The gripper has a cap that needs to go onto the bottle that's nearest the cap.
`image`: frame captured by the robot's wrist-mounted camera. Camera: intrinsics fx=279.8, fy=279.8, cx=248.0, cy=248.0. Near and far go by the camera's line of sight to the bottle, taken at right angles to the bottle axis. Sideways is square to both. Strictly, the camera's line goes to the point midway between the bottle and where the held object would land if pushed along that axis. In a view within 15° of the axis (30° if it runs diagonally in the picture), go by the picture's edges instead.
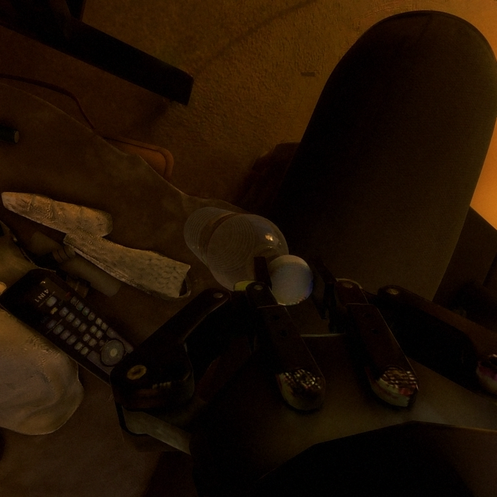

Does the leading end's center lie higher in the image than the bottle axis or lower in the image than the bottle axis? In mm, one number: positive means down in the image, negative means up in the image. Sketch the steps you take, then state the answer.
Leading end at (287, 276), bottle at (274, 269)
Gap along the axis ≈ 17.1 mm
Pushed straight on, it lands at (274, 269)
Its miss has a component of 0.3 px down in the image
Scale that way ≈ 1.5 px/mm
Offset = 0.3 / 1.5 = 0.2 mm
Answer: 0.2
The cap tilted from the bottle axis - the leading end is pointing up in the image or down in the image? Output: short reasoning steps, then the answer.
Leading end at (287, 276)
10 mm back along its center line: (290, 284)
If it were straight, that would be at (295, 281)
The difference has a component of 5.0 px down in the image
At about 1.73 px/mm, that's 5.0 / 1.73 = 2.9 mm
Its tail end leans asin(2.9 / 10) = 17° that way, so its leading end points up in the image
Answer: up
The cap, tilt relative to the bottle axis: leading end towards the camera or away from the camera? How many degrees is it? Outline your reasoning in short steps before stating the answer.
Leading end at (287, 276)
10 mm back along its center line: (290, 284)
If it were straight, that would be at (295, 281)
The difference has a component of 3.0 px towards the camera
At about 1.42 px/mm, that's 3.0 / 1.42 = 2.1 mm
Its tail end leans asin(2.1 / 10) = 12° that way, so its leading end points away from the camera
Answer: away, 12 degrees
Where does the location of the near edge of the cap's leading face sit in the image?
(268, 264)
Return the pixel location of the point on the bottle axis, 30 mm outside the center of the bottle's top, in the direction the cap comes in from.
(298, 283)
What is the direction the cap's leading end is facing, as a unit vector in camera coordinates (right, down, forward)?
[-0.04, -0.34, 0.94]
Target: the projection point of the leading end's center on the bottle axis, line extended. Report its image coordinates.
(287, 276)
